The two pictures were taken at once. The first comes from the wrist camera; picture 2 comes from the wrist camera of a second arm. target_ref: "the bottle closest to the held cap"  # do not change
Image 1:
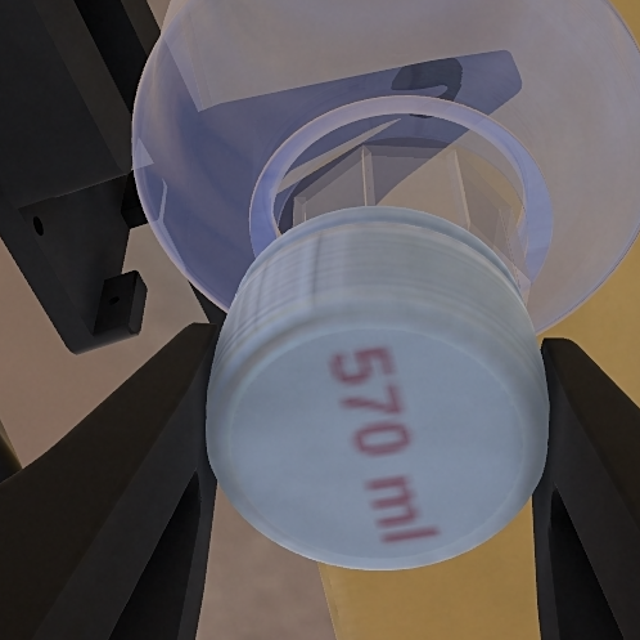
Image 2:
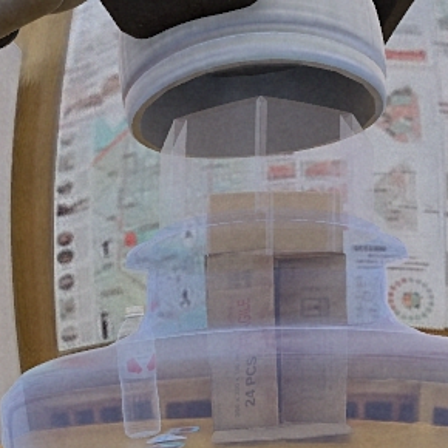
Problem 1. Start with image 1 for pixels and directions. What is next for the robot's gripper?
Tilt the held cap's rear end 2.7 degrees right and 4.4 degrees to the far side, pivoting on its leading end. Move the held cap 3.3 mm right. Then slide it straight on.
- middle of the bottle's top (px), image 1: (407, 317)
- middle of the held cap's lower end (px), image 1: (378, 333)
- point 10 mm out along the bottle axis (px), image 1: (414, 379)
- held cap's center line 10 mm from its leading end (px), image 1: (377, 392)
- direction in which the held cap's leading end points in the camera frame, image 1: [0.03, -0.44, 0.90]
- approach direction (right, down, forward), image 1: [-0.02, -0.50, 0.86]
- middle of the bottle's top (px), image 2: (266, 142)
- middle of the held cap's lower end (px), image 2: (257, 117)
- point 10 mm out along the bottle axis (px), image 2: (266, 86)
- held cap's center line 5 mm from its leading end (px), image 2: (254, 88)
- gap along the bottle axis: 2.6 mm
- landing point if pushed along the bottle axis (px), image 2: (257, 133)
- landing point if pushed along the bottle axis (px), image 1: (377, 318)
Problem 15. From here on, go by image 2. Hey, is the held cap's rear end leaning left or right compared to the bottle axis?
left
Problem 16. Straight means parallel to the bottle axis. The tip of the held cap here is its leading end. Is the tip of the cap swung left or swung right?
It's swung right.
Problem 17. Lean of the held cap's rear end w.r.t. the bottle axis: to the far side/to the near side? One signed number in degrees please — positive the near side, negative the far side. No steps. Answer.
1.4
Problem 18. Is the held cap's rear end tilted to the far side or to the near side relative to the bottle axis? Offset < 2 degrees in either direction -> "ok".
ok
